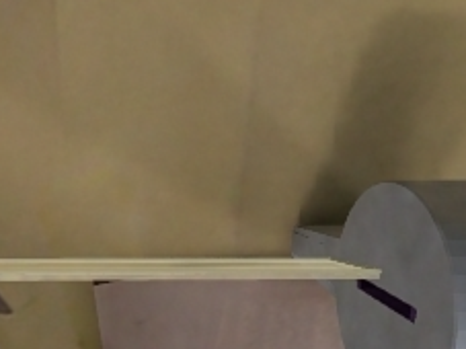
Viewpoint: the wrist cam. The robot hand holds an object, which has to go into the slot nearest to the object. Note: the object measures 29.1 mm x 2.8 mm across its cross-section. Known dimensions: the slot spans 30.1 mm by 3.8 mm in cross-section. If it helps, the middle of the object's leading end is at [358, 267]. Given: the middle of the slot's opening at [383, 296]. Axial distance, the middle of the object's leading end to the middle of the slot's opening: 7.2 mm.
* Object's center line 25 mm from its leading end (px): [276, 267]
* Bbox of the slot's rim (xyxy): [359, 277, 411, 320]
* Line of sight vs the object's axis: 63.0°
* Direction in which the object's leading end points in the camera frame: [0.99, 0.00, 0.17]
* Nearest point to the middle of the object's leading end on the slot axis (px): [360, 297]
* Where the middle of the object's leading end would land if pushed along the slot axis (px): [381, 266]
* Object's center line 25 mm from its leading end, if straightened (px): [276, 269]
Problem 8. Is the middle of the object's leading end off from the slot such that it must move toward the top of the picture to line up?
No
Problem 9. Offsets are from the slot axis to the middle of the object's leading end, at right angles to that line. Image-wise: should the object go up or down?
Down
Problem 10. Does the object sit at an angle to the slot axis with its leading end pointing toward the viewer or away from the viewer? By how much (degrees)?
1.1° away
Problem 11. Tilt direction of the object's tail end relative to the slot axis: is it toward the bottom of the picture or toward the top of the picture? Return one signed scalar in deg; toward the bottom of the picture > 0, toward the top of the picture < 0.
-1.2
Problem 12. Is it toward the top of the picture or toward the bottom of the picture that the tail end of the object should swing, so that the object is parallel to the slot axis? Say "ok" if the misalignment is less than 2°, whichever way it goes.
ok
